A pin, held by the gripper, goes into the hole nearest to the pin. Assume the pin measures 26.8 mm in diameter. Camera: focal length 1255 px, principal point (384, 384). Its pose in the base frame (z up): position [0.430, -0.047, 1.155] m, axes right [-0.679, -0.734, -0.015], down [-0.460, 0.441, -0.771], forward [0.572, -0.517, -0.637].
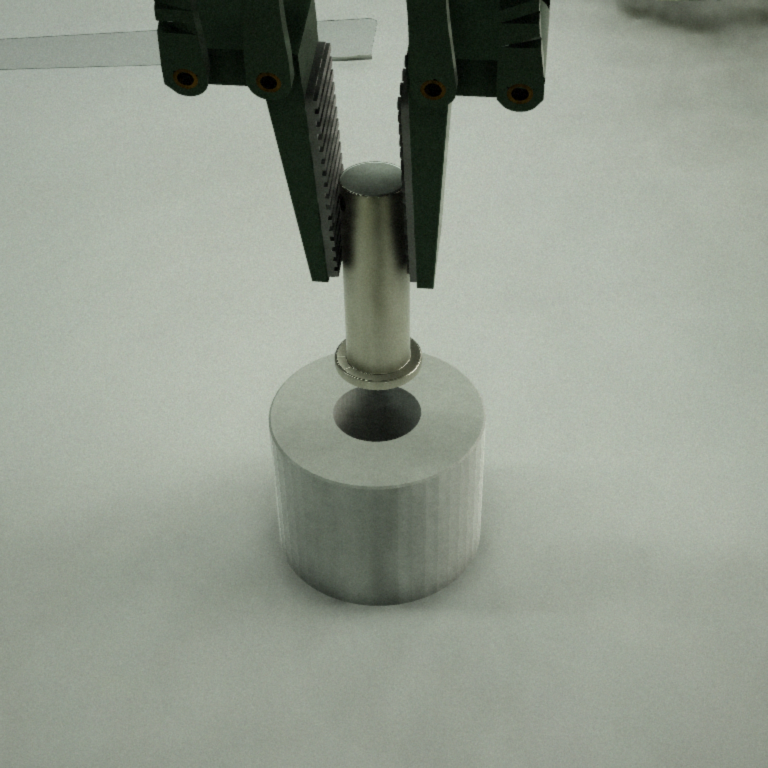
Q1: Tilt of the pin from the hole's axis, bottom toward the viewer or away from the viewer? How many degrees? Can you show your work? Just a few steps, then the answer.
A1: If it were straight, the pin would be seen about 51° from end-on
It's seen about 51° from end-on
Its rear end leans 51 - 51 = 0°
Final answer: 0°

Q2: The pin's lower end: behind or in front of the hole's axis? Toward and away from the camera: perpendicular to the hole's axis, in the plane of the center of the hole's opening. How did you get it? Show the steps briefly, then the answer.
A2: Bottom at (378, 363), hole at (377, 412)
Gap along the axis ≈ 29.7 mm
Pushed straight in, it lands at (380, 435)
Its miss has a component of 23.2 px toward the viewer
Scale that way ≈ 2.03 px/mm
Offset = 23.2 / 2.03 = 11.4 mm
Final answer: in front

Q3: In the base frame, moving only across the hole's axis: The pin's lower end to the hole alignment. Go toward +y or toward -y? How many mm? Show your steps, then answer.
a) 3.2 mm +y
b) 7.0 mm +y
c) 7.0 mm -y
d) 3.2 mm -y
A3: Move to the right ≈ -0.8 mm, along [-0.67, -0.75, 0.00]
Move away from the viewer ≈ 11.4 mm, along [0.75, -0.67, 0.00]
y: -0.8 × -0.75 + 11.4 × -0.67 = -7.0 mm
Final answer: c

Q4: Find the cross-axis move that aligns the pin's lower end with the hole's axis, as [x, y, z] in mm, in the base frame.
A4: [9.1, -7.0, 0.0]

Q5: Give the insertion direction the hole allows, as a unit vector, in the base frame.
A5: [0.00, 0.00, -1.00]

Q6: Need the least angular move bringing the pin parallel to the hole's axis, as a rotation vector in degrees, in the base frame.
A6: [0, 0, 0]

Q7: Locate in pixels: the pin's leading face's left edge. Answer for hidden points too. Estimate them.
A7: (335, 364)

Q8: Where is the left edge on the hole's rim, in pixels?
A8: (332, 413)

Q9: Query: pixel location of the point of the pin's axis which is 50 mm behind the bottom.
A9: (375, 224)

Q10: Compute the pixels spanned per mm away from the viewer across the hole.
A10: 2.0

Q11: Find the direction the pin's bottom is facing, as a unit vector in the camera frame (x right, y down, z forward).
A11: [0.02, 0.77, 0.64]

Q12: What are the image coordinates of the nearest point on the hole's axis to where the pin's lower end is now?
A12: (375, 340)

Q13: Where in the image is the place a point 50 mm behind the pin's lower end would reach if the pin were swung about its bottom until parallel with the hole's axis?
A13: (375, 224)
